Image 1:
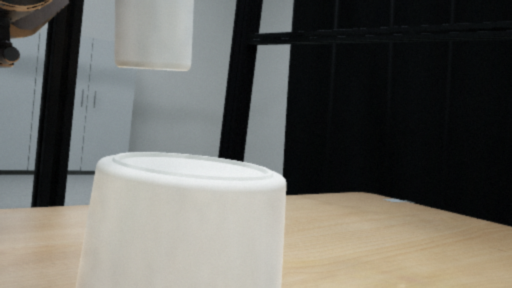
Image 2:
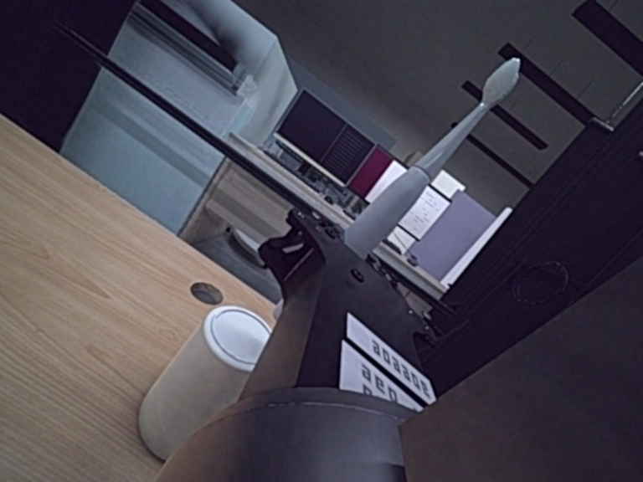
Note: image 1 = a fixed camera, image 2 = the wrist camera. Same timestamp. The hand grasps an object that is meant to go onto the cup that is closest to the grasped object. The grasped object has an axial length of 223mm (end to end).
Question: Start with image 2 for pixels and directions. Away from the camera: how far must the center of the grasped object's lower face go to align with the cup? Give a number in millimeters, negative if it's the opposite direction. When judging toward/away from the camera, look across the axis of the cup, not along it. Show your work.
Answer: Image 2: lower end at [284, 320], cup at [244, 334]
Image 1: lower end at [153, 69], cup at [194, 167]
Let g be the gap along the axis, d the offset away from image 2's camera, and s the offset to the right in image 2
s ≈ 18.3 mm
In image 2 it looks 23.9 mm out along the axis: 0.8 g + 0.6 d - 0.03 s = 23.9
In image 1 it looks 30.5 mm out along the axis: 0.99 g - 0.11 d - 0.07 s = 30.5
Solving: g = 31.9 mm, d = -1.8 mm
Answer: +1.8
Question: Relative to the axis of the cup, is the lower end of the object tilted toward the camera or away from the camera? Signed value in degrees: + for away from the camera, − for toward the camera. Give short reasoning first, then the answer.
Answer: If it were straight, the object would be seen about 60° from end-on
It's seen about 62° from end-on
Its rear end leans 62 - 60 = 2° away from the camera, so its lower end points toward the camera
Answer: -2
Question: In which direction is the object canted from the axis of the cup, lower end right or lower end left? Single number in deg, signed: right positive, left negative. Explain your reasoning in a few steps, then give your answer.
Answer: Lower end at [284, 320]
50 mm back along its center line: [328, 273]
If it were straight, that would be at [323, 270]
The difference has a component of 6.3 px right
At about 1.38 px/mm, that's 6.3 / 1.38 = 4.6 mm
Its rear end leans asin(4.6 / 50) = 5° that way, so its lower end points left
Answer: -5
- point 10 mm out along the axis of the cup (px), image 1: [197, 139]
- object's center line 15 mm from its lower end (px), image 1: [154, 21]
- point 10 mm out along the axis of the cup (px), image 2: [251, 325]
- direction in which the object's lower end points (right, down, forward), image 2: [-0.66, 0.73, 0.16]
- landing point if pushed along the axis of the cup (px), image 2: [261, 349]
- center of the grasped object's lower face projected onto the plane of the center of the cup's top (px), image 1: [143, 165]
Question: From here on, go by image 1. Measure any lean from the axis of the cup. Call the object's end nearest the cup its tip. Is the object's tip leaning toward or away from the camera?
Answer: It's leaning away from the camera.
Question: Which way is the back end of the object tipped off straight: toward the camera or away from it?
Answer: The back end is tipped toward the camera.
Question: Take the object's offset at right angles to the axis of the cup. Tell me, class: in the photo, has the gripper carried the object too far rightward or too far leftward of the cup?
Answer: It has carried it too far leftward.
